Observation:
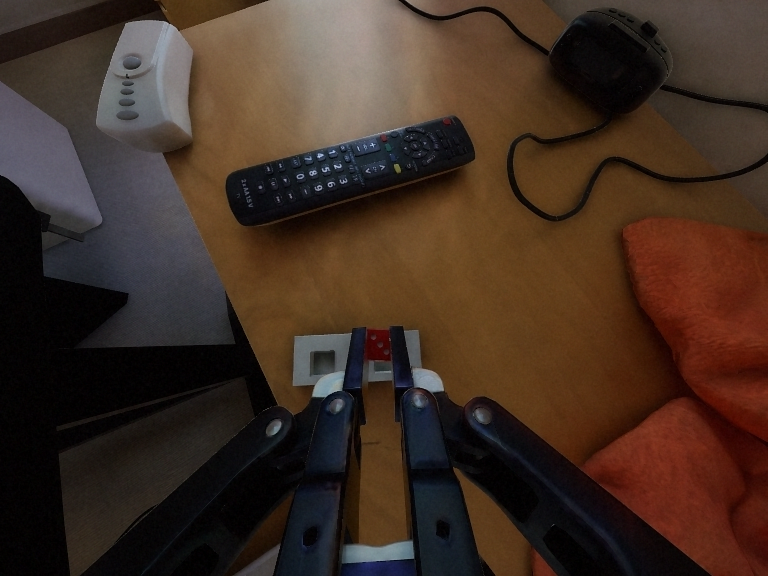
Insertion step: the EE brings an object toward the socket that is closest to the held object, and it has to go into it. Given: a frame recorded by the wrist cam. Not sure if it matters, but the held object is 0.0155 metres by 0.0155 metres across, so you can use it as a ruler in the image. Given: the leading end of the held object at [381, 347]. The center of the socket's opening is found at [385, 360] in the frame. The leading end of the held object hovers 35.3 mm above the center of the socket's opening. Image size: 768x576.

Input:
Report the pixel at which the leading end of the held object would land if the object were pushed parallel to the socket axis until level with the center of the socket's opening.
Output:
[380, 345]
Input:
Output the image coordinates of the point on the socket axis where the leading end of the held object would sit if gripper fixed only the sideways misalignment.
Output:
[387, 366]
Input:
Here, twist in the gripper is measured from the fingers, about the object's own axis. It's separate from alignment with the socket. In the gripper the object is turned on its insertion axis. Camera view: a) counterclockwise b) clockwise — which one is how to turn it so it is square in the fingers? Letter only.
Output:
a
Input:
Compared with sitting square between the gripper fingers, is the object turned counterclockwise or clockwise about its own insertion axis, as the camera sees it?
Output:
Clockwise
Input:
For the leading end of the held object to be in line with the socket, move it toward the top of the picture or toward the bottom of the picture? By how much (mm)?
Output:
Down, 10.3 mm
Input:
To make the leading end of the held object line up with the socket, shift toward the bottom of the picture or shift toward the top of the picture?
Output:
Down
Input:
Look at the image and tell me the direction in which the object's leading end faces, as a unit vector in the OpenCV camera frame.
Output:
[0.02, 0.36, 0.93]
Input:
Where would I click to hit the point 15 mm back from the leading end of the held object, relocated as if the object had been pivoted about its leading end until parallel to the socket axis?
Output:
[381, 348]
